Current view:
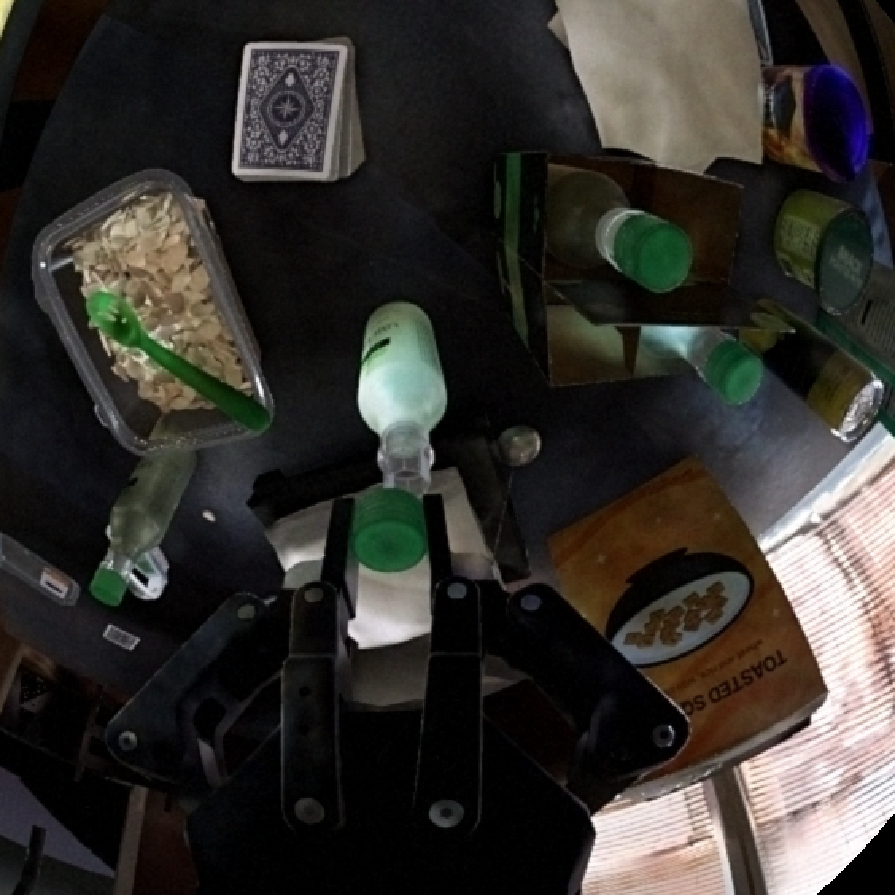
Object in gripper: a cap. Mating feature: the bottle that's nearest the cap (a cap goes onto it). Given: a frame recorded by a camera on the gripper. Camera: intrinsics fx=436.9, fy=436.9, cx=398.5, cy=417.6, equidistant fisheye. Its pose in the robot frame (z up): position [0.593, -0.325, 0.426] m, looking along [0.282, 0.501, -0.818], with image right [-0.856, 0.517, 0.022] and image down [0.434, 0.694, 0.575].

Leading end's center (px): [389, 514]
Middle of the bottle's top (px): [406, 485]
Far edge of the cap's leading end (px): [390, 540]
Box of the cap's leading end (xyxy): [354, 485, 425, 540]
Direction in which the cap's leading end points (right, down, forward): [-0.01, -0.43, 0.90]
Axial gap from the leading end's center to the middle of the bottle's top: 27.7 mm
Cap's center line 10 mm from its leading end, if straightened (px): [389, 535]
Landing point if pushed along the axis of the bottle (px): [389, 462]
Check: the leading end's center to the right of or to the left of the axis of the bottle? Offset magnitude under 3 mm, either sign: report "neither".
Left
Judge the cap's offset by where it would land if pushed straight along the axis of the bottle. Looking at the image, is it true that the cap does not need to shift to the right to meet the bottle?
No
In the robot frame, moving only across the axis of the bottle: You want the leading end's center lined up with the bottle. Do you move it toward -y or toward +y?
+y
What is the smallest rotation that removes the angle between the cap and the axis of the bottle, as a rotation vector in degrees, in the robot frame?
[-8, 4, 0]
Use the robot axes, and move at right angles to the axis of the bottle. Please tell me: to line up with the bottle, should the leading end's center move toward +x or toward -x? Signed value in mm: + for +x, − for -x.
0.4
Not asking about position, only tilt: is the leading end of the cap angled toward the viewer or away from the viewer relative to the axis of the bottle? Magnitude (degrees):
9° away
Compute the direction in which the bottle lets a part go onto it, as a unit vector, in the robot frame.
[0.00, 0.00, -1.00]
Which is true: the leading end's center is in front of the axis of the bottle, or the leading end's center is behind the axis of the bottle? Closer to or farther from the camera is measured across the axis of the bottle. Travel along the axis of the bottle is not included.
In front
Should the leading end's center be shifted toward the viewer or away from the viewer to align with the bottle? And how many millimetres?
12.9 mm away
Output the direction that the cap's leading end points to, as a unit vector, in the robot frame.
[0.07, 0.15, -0.99]
